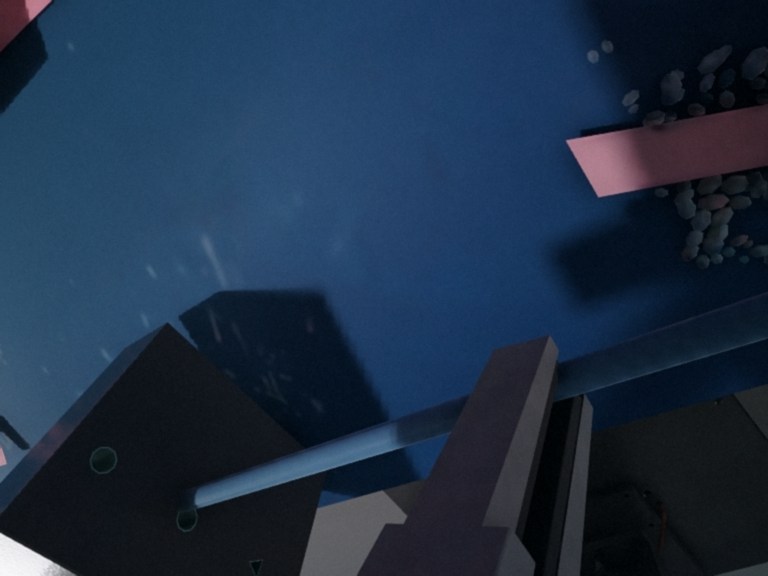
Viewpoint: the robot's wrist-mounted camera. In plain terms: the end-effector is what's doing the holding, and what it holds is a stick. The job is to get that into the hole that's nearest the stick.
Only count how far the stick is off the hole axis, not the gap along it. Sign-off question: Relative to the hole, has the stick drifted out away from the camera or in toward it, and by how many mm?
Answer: In toward the camera, 2.6 mm

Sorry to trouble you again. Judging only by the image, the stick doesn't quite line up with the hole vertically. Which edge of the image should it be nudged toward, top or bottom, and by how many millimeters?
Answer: Bottom, 5.8 mm

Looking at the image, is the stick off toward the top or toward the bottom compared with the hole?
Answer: It's off toward the top of the image.

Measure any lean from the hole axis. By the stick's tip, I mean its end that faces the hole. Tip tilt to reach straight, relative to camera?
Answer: 5° toward the camera.

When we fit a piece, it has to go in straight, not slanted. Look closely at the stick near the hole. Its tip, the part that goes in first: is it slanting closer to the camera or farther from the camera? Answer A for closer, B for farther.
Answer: B

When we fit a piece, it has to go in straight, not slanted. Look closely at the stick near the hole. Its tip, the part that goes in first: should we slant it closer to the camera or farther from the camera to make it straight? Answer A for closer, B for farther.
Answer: A
